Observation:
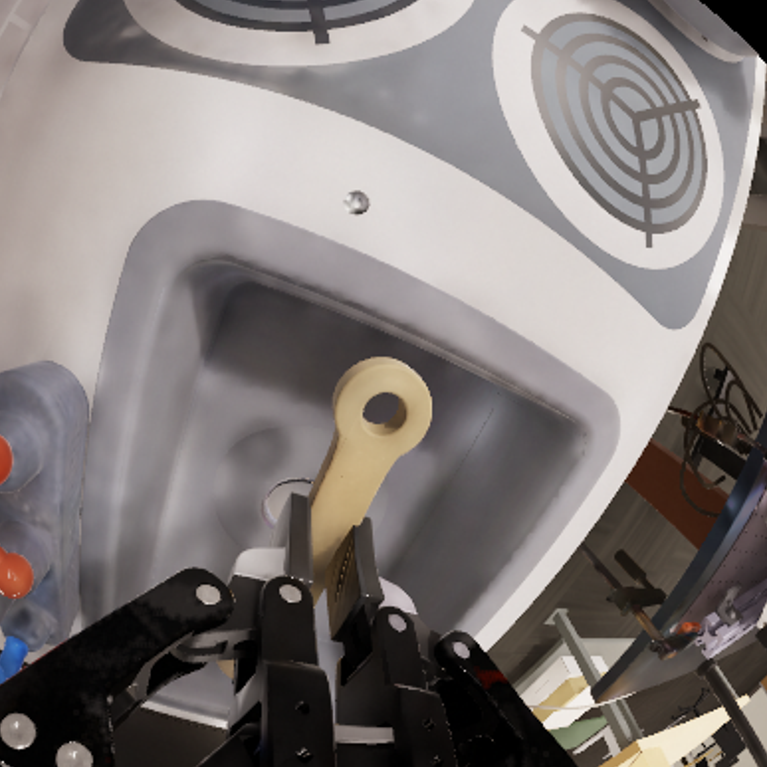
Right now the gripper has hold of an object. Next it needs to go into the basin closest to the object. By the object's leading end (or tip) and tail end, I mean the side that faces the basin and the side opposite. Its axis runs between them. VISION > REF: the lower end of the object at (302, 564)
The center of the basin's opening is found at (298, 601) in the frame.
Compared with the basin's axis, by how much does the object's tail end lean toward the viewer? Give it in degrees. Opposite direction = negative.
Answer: 0

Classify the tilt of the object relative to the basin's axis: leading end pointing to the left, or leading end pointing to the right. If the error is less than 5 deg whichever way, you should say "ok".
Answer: ok

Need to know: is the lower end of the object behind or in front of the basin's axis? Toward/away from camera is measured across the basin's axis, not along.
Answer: In front
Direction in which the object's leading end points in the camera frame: [-0.05, -0.45, 0.89]
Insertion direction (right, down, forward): [-0.06, -0.46, 0.89]
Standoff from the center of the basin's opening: 0.0038 m
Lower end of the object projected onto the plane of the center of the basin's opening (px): (302, 557)
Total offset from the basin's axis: 0.0248 m
